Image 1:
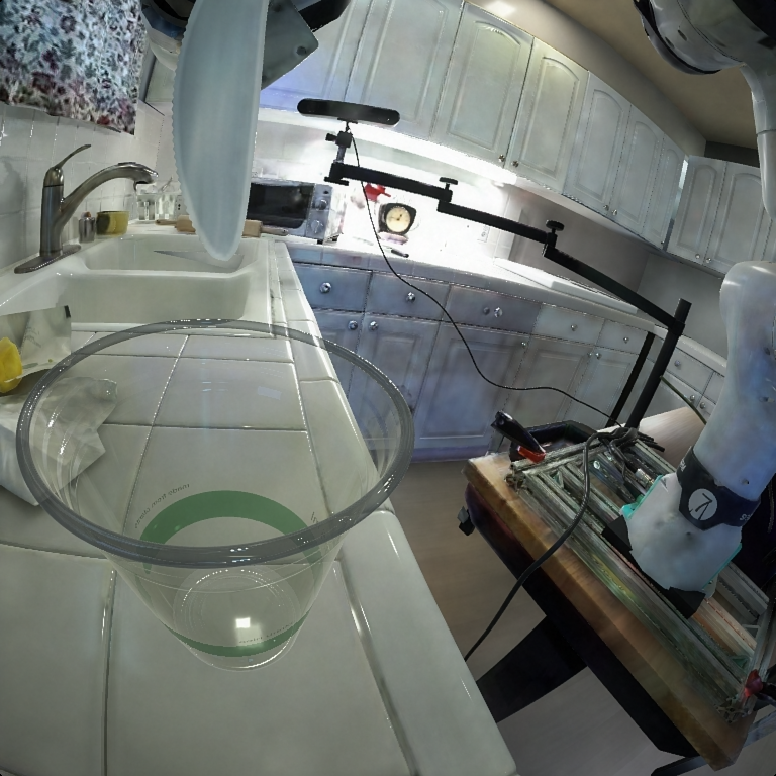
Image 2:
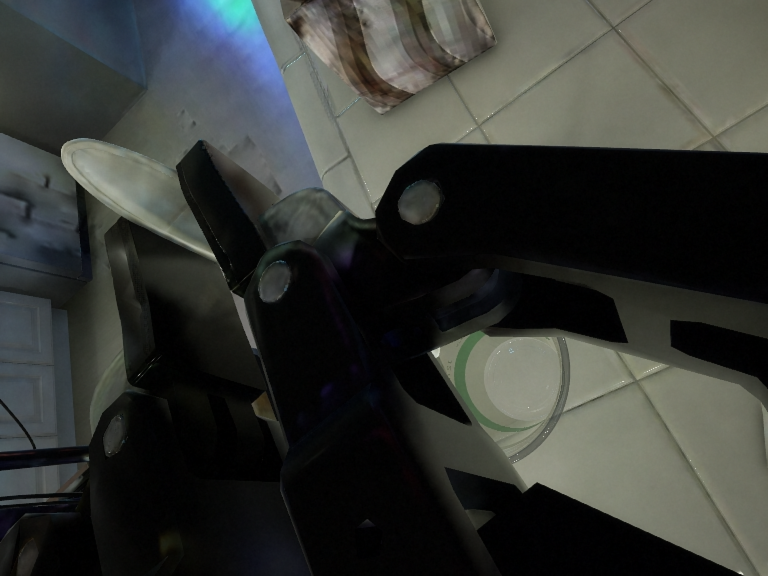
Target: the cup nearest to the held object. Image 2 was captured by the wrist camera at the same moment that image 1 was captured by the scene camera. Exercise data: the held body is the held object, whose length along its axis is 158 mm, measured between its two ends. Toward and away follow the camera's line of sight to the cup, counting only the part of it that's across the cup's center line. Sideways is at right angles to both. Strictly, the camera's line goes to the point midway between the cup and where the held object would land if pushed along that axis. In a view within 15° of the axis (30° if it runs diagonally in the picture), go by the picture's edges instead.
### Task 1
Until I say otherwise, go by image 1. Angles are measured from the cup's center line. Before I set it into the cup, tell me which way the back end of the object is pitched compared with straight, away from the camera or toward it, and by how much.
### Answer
Toward the camera by 3°

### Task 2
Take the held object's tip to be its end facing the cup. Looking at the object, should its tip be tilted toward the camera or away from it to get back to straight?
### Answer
toward

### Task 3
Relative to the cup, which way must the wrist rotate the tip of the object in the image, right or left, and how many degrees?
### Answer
Left, 7 degrees

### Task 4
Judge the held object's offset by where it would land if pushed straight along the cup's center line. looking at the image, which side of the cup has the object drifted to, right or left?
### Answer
right

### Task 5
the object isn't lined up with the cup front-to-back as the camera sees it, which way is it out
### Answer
forward, toward the camera

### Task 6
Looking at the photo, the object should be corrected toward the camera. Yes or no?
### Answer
No

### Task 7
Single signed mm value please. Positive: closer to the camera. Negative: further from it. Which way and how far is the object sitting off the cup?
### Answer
2.2
